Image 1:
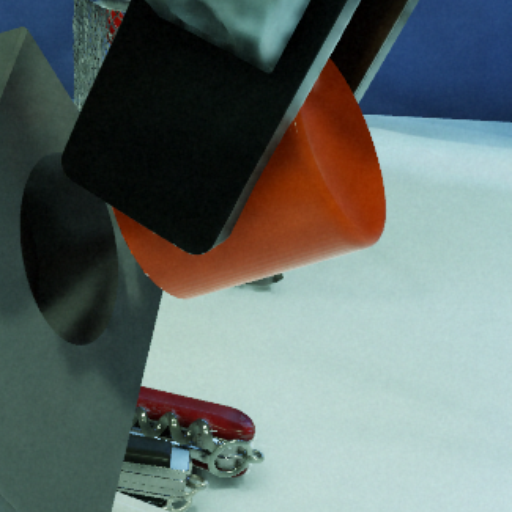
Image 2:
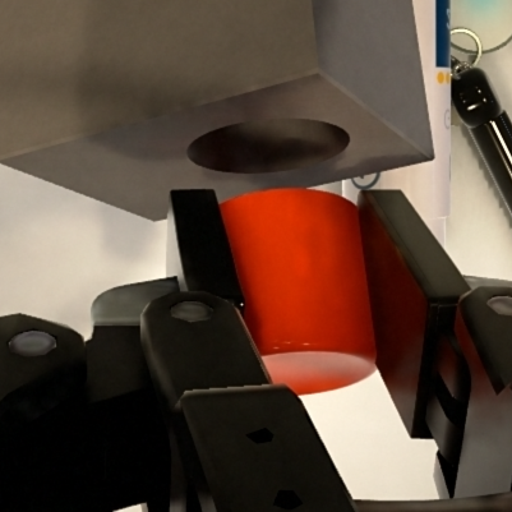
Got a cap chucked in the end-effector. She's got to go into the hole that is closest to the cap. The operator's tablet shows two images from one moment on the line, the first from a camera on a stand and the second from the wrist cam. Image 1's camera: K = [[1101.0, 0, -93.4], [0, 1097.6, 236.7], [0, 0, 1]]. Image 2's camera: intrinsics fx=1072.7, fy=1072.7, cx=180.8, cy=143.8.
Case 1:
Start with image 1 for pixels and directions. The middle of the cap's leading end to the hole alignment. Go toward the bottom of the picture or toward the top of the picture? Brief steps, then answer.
Leading end at (159, 202), hole at (72, 247)
Gap along the axis ≈ 14.8 mm
Pushed straight in, it lands at (64, 219)
Its miss has a component of 29.7 px toward the top of the picture
Scale that way ≈ 6.94 px/mm
Offset = 29.7 / 6.94 = 4.3 mm
So: Down

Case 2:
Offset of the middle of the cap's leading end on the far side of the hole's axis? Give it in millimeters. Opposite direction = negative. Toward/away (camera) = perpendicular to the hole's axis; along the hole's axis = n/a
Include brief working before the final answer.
Image 1: leading end at (159, 202), hole at (72, 247)
Image 2: leading end at (278, 224), hole at (268, 147)
Let g be the gap along the axis, d the offset away from image 1's camera, and s the offset downward in image 1
s ≈ -4.3 mm
In image 1 it looks 12.5 mm out along the axis: 0.88 g + 0.48 d + 0.01 s = 12.5
In image 2 it looks 0.5 mm across the axis (right is positive): 0.95 d - 0.33 s = 0.5
Solving: g = 14.8 mm, d = -1.0 mm
So: -1.0

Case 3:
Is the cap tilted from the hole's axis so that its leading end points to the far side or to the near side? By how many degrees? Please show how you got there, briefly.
If it were straight, the cap would be seen about 66° from end-on
It's seen about 64° from end-on
Its rear end leans 66 - 64 = 2° to the near side, so its leading end points to the far side
So: 2° to the far side

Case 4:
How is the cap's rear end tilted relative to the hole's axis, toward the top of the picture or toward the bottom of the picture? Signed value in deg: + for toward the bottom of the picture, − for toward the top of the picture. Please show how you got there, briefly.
Leading end at (159, 202)
20 mm back along its center line: (300, 154)
If it were straight, that would be at (308, 177)
The difference has a component of 23.5 px toward the top of the picture
At about 8.03 px/mm, that's 23.5 / 8.03 = 2.9 mm
Its rear end leans asin(2.9 / 20) = 8° that way, so its leading end points toward the bottom of the picture
So: -8
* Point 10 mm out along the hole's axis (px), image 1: (135, 238)
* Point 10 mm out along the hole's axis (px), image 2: (273, 203)
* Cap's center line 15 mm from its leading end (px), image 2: (286, 311)
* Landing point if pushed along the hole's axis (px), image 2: (270, 139)

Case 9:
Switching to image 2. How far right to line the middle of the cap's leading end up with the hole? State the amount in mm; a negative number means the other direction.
-0.5
